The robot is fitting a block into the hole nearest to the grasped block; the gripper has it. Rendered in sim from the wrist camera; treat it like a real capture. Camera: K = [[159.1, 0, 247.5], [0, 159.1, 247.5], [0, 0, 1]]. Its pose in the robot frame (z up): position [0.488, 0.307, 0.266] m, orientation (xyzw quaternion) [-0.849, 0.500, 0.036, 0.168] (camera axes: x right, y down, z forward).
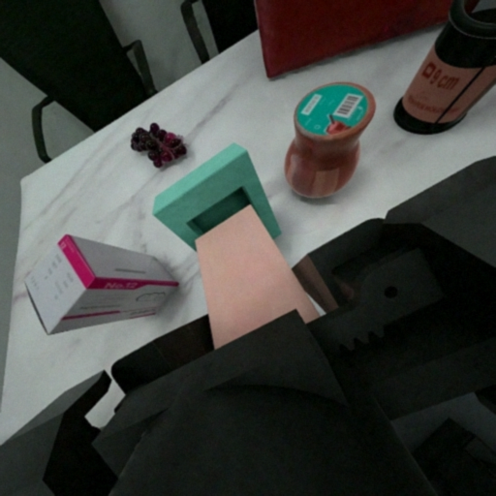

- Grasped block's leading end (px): [237, 239]
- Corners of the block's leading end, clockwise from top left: [194, 239], [250, 203], [271, 238], [227, 264]
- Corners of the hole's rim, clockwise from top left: [185, 223], [243, 184], [267, 229], [221, 258]
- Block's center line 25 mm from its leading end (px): [245, 257]
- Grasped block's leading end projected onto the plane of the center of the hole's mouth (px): [235, 235]
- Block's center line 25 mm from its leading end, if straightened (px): [245, 255]
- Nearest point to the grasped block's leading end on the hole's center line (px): [233, 230]
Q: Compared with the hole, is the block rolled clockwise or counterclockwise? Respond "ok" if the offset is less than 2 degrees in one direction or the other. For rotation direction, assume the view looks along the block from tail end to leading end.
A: Counterclockwise
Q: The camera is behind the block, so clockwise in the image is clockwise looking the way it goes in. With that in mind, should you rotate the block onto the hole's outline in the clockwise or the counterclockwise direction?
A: Rotate it in the clockwise direction.
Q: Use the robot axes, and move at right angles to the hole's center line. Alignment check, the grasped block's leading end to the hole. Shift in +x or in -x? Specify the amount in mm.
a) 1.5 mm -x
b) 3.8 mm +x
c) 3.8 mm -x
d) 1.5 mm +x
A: b
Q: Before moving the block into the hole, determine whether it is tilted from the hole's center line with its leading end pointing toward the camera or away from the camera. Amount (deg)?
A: 7 degrees toward
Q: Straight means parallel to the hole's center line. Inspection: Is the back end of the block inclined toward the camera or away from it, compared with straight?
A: The back end is inclined 7° away from the camera.
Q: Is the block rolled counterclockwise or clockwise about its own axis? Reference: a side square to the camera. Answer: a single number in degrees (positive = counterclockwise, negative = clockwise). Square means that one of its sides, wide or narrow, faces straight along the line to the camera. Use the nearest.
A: 14
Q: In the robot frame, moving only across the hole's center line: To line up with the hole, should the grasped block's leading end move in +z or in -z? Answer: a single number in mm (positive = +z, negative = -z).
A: 10.5
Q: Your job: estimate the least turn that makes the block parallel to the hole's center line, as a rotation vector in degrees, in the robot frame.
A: [-5, 5, 3]
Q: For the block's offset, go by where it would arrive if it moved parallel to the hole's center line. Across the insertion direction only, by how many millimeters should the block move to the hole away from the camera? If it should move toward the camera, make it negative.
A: -11.7 mm
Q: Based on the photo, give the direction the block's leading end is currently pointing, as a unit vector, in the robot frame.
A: [0.52, 0.79, -0.32]
